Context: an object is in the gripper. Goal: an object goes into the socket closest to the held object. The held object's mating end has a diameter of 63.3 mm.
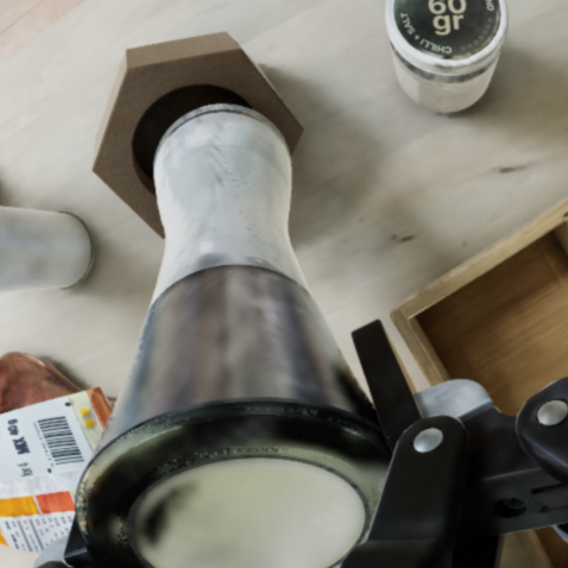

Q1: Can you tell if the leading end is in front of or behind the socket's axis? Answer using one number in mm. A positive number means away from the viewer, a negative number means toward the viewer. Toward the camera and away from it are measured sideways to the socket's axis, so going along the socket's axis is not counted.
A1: 7.2

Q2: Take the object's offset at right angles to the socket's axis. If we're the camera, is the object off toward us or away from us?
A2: away from us

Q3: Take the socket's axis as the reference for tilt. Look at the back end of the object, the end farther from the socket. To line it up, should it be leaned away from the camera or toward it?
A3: Away

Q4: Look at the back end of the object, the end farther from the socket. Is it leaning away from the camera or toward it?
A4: Toward it

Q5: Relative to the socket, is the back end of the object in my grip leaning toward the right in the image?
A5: No

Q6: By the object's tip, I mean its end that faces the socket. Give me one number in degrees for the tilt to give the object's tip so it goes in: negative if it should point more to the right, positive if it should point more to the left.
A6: +6°

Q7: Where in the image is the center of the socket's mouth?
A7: (198, 148)

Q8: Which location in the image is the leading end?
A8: (222, 170)

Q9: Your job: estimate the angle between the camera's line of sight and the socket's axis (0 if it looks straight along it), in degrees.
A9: 23°

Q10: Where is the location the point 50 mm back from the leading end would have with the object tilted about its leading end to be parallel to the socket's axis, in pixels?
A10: (243, 223)

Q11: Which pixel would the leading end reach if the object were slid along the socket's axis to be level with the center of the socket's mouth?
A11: (217, 156)

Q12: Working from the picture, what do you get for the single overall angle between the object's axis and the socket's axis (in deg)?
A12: 9°
